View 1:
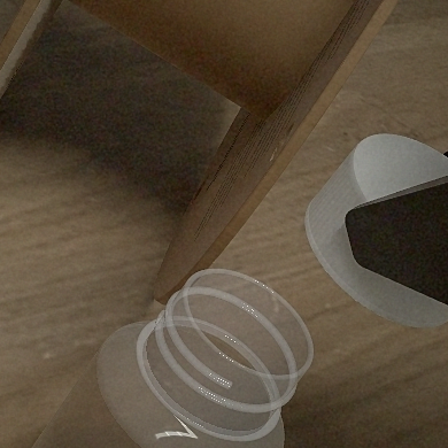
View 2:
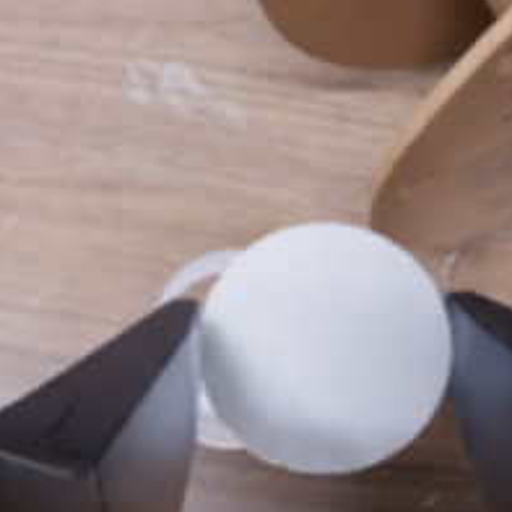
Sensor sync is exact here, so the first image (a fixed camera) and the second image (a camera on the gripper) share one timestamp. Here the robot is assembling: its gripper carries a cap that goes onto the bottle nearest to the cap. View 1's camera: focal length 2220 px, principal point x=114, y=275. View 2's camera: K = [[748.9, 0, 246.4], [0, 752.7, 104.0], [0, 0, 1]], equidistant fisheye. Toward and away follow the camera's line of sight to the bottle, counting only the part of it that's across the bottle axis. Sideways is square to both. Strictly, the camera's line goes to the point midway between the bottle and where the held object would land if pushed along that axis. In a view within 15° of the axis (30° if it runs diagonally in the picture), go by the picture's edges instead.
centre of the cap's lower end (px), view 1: x=381, y=258
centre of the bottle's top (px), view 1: x=249, y=321
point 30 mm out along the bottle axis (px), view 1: x=324, y=219
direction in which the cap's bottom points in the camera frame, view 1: [-0.47, 0.65, 0.60]
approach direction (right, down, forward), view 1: [-0.46, 0.68, 0.57]
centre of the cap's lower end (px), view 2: x=315, y=359
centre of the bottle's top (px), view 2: x=233, y=322
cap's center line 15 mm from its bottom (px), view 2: x=325, y=347
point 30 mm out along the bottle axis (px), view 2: x=235, y=284
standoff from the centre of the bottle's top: 24 mm
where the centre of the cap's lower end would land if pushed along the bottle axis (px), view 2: x=300, y=378
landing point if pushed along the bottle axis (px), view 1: x=319, y=339
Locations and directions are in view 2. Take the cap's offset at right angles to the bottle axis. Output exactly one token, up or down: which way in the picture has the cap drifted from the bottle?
down
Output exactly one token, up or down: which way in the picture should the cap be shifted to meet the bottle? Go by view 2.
up
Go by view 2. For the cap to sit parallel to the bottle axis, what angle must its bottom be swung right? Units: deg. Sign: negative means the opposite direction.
-1
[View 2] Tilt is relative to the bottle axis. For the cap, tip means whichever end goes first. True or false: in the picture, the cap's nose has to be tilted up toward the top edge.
False
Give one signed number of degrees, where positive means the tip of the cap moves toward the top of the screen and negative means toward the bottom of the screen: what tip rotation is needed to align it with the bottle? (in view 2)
-2
